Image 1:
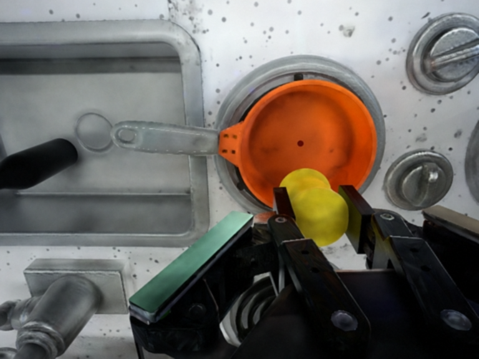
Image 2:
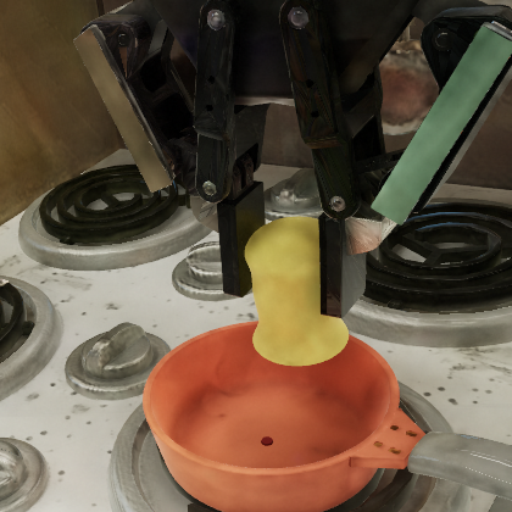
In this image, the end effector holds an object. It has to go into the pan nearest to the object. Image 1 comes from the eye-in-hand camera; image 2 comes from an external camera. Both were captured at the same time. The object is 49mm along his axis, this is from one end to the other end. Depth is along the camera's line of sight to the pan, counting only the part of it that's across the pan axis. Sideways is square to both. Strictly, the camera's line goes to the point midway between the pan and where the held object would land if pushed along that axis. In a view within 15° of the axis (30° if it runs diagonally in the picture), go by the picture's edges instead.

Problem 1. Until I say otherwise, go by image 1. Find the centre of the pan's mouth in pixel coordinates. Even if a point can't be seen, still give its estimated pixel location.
(305, 152)
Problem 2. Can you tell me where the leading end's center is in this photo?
(304, 193)
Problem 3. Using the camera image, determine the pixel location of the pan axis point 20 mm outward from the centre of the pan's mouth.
(312, 161)
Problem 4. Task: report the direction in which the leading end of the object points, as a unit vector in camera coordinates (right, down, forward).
[0.04, -0.27, 0.96]
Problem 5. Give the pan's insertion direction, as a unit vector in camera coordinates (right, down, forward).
[0.03, -0.35, 0.94]
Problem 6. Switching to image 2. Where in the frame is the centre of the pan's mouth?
(265, 389)
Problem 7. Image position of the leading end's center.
(299, 337)
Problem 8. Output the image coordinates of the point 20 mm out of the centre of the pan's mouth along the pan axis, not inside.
(262, 343)
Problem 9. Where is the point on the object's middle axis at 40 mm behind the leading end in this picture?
(292, 247)
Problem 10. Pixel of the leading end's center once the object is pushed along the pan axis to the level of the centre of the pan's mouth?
(300, 351)
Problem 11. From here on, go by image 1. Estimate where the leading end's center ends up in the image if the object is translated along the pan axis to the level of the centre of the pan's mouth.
(302, 189)
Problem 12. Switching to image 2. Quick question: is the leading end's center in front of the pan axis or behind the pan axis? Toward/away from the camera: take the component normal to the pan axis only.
behind
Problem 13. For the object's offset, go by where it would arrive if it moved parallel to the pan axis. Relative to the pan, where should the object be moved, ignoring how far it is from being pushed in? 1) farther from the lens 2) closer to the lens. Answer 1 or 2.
2
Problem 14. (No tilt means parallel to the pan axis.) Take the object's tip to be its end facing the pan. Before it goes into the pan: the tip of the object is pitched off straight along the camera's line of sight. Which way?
Away from the lens
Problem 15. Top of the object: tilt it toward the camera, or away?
Away
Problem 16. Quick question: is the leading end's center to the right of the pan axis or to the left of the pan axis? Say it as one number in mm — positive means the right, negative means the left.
13.2
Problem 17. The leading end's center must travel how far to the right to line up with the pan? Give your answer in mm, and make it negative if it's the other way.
-13.2
